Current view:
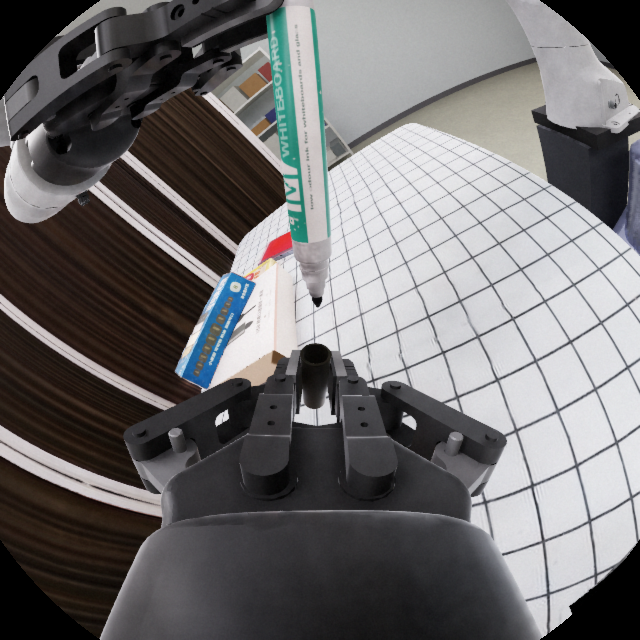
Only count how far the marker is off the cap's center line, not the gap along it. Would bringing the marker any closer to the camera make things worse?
No
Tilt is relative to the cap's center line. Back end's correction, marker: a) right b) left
a
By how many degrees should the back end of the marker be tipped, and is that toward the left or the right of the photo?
5.9°, toward the right.
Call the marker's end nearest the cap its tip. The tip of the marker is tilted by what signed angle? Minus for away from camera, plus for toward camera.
-1.5°
